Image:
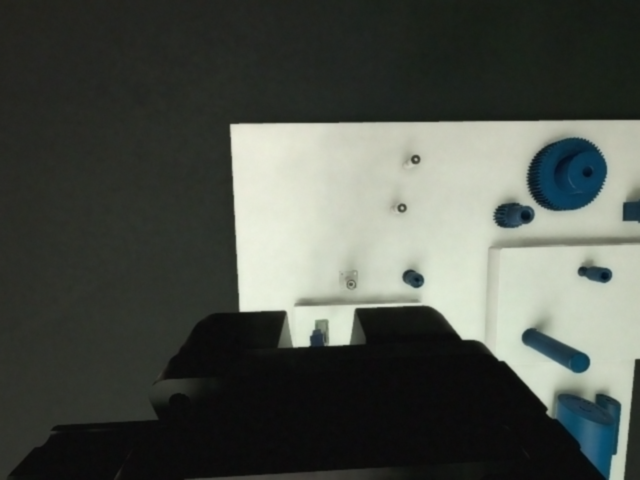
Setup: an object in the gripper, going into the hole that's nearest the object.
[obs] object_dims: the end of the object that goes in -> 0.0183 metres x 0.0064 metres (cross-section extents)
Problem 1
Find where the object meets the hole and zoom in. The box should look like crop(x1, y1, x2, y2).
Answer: crop(270, 290, 370, 390)
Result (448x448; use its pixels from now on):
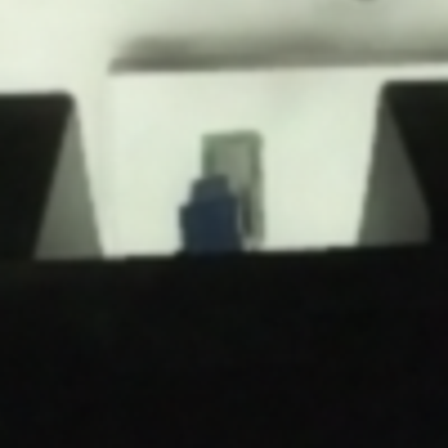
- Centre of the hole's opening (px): (233,189)
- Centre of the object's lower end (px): (218,229)
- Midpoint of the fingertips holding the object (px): (216,273)
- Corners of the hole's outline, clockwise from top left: (213,143), (251,142), (253,235), (215,237)
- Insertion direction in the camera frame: [-0.03, -0.08, 1.00]
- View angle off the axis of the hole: 27.6°
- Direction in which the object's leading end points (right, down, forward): [-0.02, -0.06, 1.00]
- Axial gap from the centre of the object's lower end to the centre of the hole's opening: 29.8 mm
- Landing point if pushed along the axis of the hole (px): (214,148)
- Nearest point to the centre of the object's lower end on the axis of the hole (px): (240,278)
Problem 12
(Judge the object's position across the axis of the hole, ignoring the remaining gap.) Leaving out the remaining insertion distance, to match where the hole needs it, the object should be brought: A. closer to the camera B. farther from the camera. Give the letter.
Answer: B
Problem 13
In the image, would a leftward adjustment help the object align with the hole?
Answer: No
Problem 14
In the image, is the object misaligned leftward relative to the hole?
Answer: Yes
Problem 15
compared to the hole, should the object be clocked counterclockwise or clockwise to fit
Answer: clockwise
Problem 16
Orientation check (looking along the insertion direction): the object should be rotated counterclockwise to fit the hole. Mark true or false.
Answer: False
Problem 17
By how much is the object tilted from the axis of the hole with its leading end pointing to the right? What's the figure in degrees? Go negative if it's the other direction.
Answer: 0.3
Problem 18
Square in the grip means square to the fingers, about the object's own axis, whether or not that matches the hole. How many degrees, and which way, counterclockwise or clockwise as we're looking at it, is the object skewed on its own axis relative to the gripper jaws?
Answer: 8.4 degrees counterclockwise
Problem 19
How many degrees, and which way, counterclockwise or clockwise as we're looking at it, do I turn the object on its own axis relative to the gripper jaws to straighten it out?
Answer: 8.4 degrees clockwise
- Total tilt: 0.9°
